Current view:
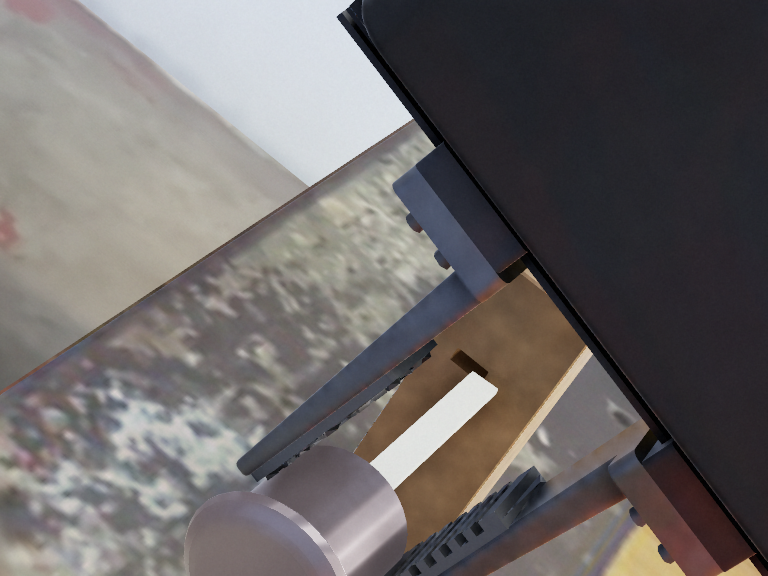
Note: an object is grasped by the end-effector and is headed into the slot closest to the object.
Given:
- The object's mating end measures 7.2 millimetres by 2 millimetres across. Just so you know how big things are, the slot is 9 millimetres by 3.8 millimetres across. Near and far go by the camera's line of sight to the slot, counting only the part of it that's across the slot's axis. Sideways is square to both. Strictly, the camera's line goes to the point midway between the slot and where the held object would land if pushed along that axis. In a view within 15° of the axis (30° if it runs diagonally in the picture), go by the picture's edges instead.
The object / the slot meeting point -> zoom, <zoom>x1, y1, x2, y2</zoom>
<zoom>420, 310, 570, 460</zoom>
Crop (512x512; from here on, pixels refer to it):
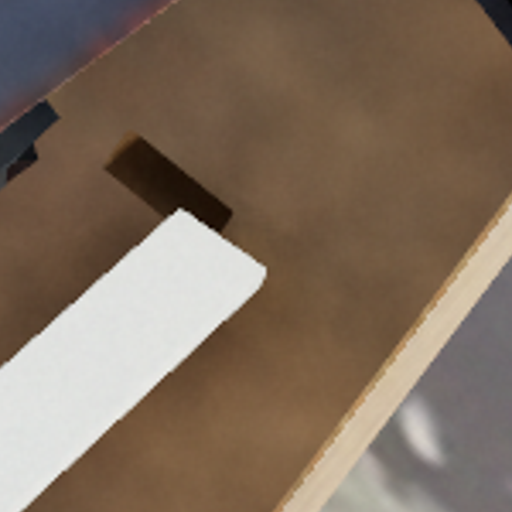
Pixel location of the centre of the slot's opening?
x=167, y=189
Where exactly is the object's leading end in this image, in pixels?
x=219, y=248
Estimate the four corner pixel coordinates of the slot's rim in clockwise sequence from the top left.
x=129, y=127, x=235, y=212, x=206, y=252, x=101, y=167
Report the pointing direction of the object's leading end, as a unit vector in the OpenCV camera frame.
[0.50, -0.39, 0.77]
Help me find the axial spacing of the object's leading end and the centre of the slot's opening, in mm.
3.1 mm
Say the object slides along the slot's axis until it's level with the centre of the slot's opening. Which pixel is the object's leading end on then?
x=236, y=231
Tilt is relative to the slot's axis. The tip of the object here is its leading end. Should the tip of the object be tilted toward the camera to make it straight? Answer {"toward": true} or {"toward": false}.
{"toward": false}
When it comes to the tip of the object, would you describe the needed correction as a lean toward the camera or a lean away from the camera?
Away
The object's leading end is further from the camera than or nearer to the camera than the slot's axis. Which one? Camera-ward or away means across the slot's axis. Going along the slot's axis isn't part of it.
nearer
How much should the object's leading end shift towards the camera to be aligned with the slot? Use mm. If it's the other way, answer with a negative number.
-1.7
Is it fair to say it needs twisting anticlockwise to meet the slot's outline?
No
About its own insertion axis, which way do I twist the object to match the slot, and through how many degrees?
Clockwise, through 6 degrees.
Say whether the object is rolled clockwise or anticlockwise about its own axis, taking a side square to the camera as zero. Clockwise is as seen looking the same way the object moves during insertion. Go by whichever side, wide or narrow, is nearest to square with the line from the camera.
anticlockwise
